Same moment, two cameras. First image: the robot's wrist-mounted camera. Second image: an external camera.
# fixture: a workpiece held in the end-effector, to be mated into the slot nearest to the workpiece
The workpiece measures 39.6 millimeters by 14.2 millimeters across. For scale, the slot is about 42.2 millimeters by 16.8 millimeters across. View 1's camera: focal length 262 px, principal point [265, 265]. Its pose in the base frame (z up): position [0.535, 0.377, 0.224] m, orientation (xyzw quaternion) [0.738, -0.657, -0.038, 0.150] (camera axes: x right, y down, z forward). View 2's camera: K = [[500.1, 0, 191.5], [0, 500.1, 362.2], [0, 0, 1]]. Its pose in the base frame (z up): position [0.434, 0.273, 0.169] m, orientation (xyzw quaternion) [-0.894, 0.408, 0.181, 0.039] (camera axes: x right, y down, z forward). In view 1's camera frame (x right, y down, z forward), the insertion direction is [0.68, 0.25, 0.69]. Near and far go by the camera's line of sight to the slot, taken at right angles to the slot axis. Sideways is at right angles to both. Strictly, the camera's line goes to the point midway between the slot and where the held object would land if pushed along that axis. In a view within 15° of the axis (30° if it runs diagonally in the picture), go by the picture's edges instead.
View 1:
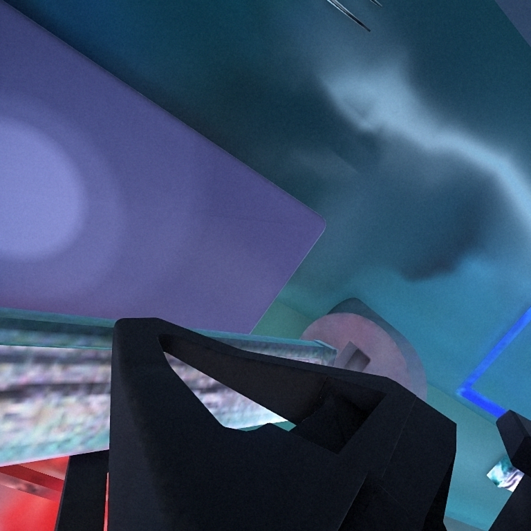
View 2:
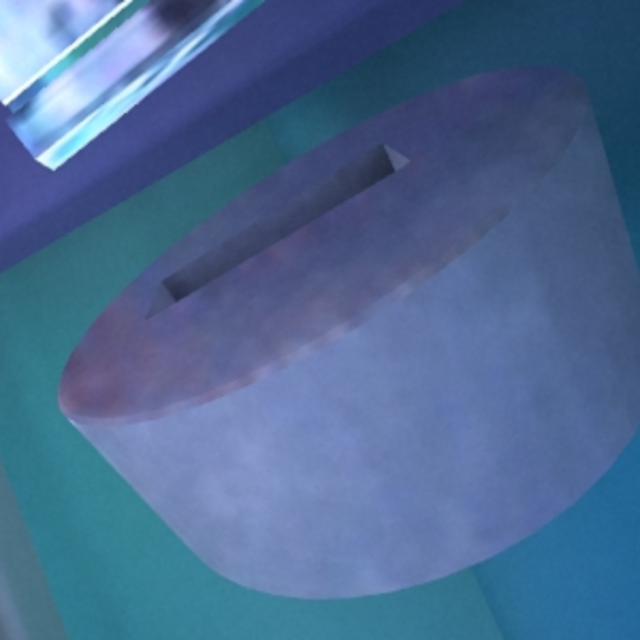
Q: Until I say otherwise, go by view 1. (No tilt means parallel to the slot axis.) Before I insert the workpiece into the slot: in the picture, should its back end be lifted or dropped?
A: Dropped
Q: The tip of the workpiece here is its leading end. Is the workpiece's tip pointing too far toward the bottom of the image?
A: Yes
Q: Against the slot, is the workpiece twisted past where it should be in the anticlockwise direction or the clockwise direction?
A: anticlockwise
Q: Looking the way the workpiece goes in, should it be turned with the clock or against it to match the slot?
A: With it
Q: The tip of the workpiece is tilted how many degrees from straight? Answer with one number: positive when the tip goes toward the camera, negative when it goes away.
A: +6°
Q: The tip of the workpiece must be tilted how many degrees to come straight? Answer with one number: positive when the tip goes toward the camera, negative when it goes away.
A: -6°
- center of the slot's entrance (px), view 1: [341, 376]
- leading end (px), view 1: [319, 379]
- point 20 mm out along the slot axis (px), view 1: [324, 377]
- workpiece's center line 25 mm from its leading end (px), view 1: [288, 380]
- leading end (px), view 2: [160, 71]
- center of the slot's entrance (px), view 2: [262, 233]
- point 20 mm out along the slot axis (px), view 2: [188, 112]
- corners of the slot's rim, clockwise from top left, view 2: [161, 281], [382, 142], [412, 161], [143, 321]
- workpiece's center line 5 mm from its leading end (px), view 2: [137, 36]
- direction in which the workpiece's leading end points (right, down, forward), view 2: [0.59, 0.76, 0.27]
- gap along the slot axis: 26.1 mm
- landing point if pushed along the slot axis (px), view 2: [260, 235]
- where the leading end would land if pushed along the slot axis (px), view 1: [341, 377]
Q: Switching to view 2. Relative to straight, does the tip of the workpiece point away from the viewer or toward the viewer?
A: toward
